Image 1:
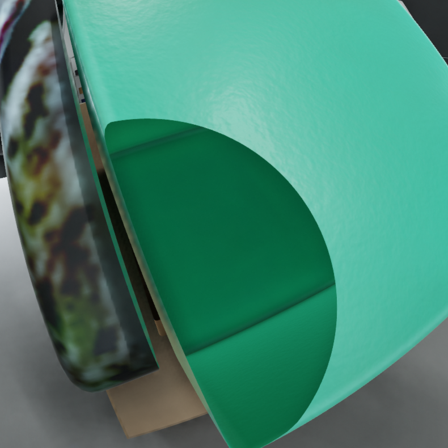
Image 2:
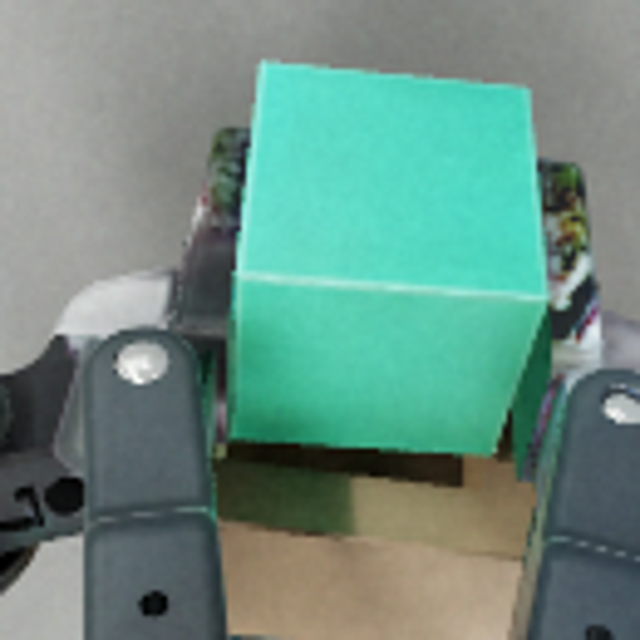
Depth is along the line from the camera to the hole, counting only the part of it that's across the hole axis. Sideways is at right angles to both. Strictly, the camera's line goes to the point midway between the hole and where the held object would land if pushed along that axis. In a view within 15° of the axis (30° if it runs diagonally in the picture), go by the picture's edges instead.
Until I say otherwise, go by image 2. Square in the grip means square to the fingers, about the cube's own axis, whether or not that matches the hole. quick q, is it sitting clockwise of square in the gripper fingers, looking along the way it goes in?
no
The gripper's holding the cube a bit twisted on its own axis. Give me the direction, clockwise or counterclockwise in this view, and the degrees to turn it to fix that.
Clockwise, 2°
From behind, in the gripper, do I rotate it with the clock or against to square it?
with
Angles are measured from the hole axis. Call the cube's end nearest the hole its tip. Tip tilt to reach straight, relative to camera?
7° toward the camera.
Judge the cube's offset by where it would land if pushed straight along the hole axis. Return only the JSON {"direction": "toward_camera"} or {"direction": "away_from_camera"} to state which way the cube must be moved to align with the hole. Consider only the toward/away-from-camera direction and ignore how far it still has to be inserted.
{"direction": "toward_camera"}
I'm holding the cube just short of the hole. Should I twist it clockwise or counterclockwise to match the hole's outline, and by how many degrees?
Clockwise, 4 degrees.
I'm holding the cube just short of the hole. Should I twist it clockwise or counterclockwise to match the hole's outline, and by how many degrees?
Clockwise, 4 degrees.
